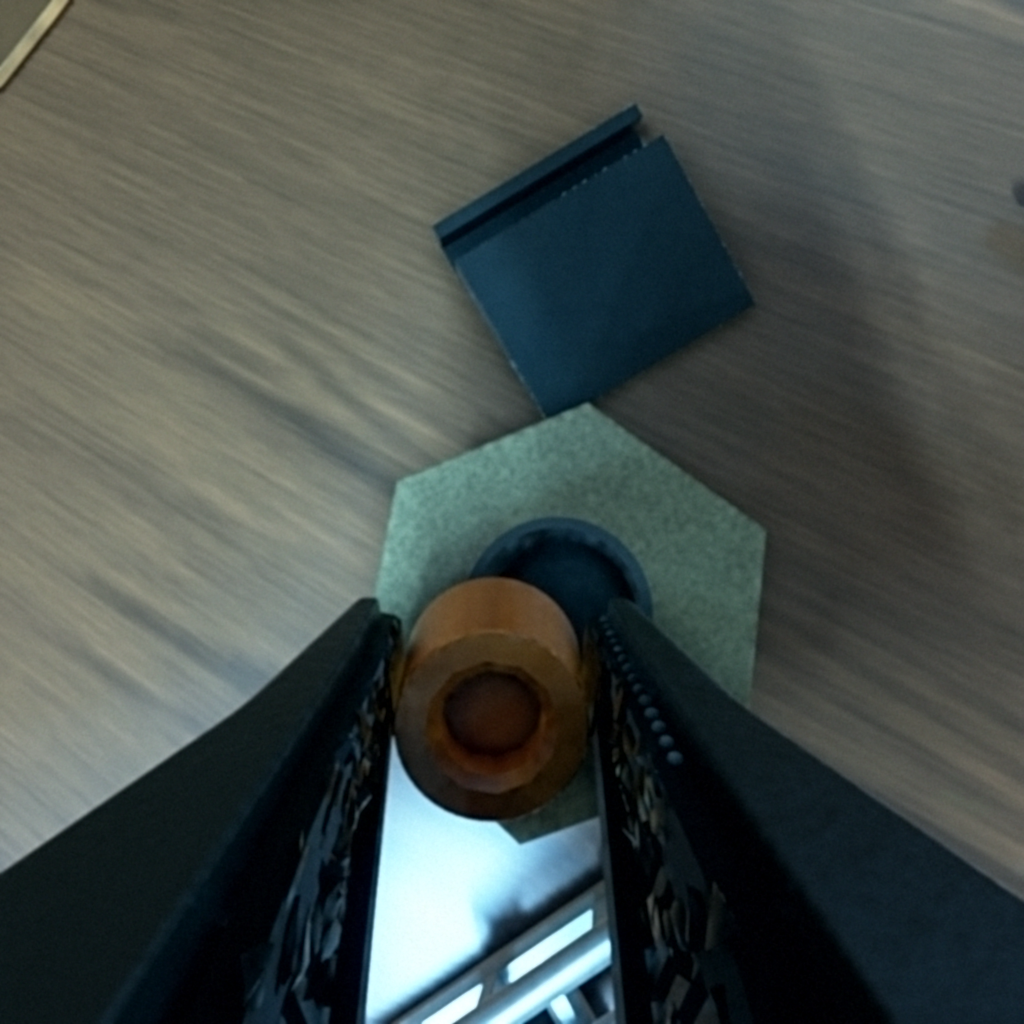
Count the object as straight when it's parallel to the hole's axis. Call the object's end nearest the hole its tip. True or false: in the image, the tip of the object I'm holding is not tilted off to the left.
False

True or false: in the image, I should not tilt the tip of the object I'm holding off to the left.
True

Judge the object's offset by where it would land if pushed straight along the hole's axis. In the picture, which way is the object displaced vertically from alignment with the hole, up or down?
Down

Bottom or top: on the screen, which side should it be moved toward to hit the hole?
top

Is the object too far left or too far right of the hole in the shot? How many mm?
Left, 10.4 mm

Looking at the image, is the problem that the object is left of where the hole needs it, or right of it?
It's left of it.

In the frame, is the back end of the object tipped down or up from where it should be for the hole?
down

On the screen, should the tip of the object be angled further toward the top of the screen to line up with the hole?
No
